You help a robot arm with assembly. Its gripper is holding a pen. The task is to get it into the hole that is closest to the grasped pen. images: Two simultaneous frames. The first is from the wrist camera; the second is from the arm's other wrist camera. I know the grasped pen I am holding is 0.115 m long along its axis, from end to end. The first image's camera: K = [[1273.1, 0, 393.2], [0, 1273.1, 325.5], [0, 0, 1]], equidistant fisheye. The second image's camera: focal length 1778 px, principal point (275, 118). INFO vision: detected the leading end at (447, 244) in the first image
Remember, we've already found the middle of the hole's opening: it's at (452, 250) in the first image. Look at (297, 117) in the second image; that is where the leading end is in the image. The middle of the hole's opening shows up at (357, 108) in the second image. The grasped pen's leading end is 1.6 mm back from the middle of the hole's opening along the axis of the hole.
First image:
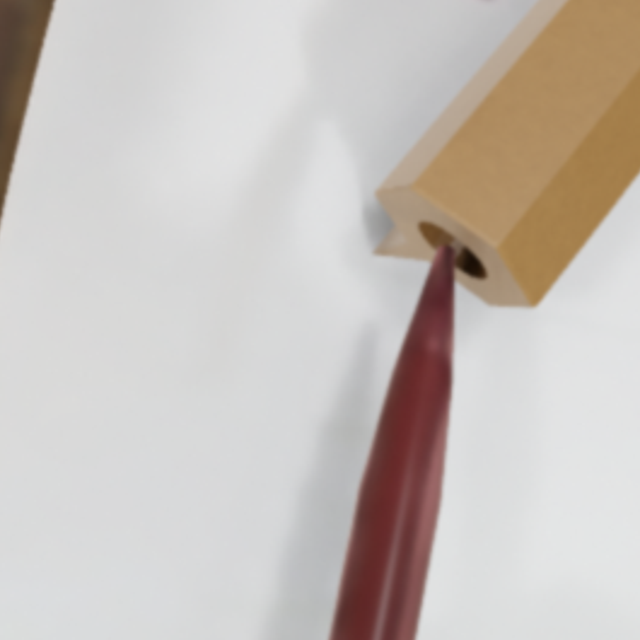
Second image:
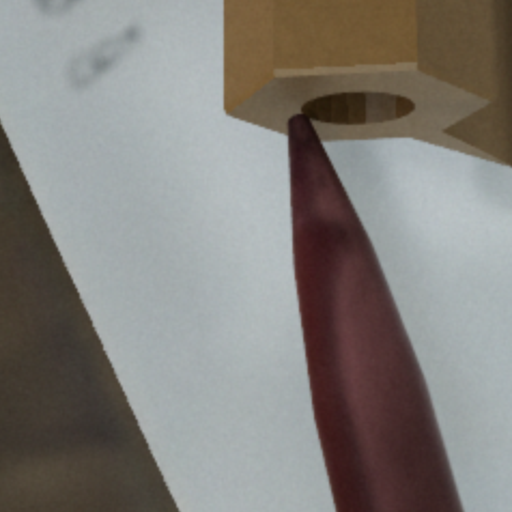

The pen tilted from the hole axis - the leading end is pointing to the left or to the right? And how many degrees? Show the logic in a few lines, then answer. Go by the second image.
Leading end at (297, 117)
30 mm back along its center line: (370, 400)
If it were straight, that would be at (301, 461)
The difference has a component of 70.6 px to the right
At about 12.44 px/mm, that's 70.6 / 12.44 = 5.7 mm
Its tail end leans asin(5.7 / 30) = 11° that way, so its leading end points to the left
Answer: 11 deg left
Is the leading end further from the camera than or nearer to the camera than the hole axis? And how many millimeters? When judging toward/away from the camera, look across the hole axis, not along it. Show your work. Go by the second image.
The second image: leading end at (297, 117), hole at (357, 108)
The first image: leading end at (447, 244), hole at (452, 250)
Let g be the gap along the axis, d the offset away from the second image's camera, and s the offset to the right in the second image
s ≈ -5.4 mm
In the second image it looks 0.7 mm out along the axis: 0.96 g + 0.29 d + 0.01 s = 0.7
In the first image it looks -0.9 mm across the axis (right is positive): -0.81 d + 0.59 s = -0.9
Solving: g = 1.6 mm, d = -2.8 mm
Answer: 2.8 mm nearer
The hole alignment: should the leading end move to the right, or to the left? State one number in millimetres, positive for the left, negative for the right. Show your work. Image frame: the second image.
Leading end at (297, 117), hole at (357, 108)
Gap along the axis ≈ 1.6 mm
Pushed straight in, it lands at (296, 100)
Its miss has a component of 60.8 px to the left
Scale that way ≈ 11.2 px/mm
Offset = 60.8 / 11.2 = 5.4 mm
Answer: -5.4
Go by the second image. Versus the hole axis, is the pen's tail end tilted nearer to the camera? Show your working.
If it were straight, the pen would be seen about 74° from end-on
It's seen about 49° from end-on
Its tail end leans 74 - 49 = 25° nearer to the camera, so its leading end points further from the camera
Answer: Yes
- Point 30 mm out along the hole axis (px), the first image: (295, 444)
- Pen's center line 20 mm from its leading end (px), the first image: (416, 410)
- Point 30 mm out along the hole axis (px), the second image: (365, 445)
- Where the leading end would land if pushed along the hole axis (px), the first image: (455, 234)
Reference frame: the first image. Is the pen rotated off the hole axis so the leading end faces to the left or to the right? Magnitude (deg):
27 deg left
